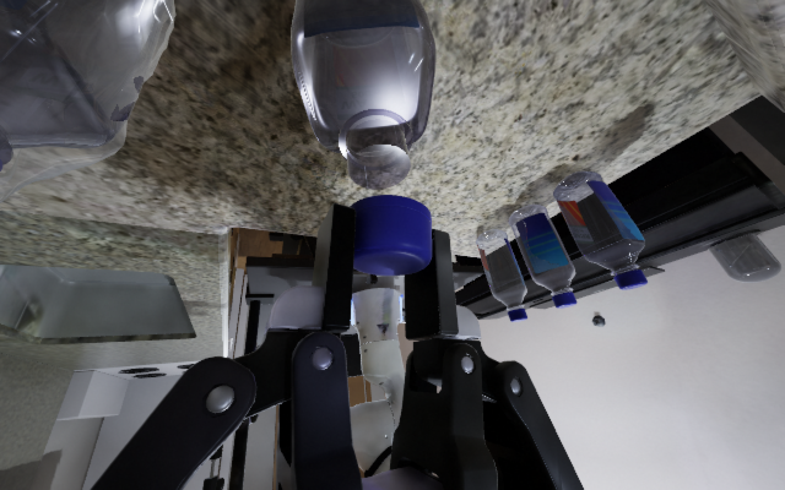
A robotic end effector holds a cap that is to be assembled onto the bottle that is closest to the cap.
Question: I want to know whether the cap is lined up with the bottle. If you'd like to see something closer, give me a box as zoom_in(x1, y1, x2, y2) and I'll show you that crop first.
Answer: zoom_in(270, 120, 460, 310)
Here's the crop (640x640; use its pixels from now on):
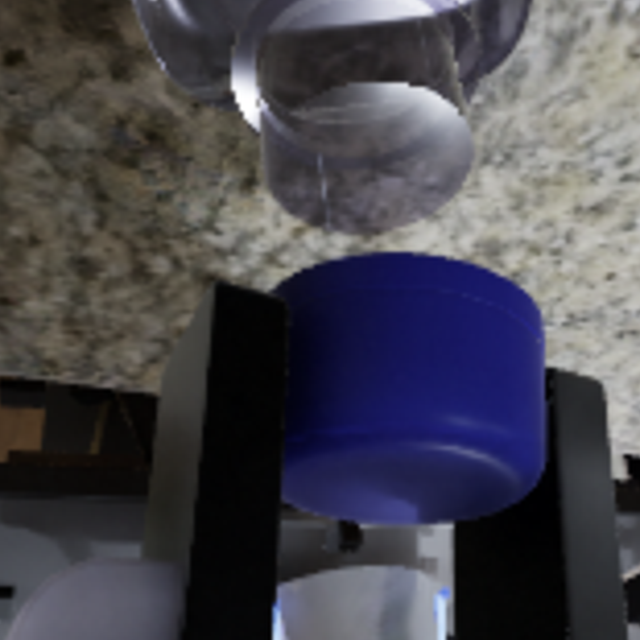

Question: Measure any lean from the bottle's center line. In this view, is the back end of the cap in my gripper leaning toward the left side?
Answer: Yes

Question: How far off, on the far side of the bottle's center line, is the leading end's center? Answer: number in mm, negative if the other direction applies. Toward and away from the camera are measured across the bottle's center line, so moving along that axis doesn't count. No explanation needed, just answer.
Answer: 0.0

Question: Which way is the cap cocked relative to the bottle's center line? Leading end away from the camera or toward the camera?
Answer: Toward

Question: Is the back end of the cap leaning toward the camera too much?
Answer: No

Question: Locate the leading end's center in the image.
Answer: [400, 329]

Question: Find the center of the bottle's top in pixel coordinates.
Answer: [369, 165]

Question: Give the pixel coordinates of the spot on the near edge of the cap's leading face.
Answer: [386, 248]

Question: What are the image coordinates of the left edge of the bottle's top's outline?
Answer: [264, 181]

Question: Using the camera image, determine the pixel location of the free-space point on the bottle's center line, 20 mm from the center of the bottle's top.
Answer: [389, 302]

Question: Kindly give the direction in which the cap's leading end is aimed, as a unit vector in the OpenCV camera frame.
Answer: [0.02, -0.92, 0.39]

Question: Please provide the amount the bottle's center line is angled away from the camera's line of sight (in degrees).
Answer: 47 deg

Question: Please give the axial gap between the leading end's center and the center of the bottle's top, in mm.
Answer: 23.8 mm

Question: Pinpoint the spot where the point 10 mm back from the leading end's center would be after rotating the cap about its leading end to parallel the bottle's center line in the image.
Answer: [412, 410]
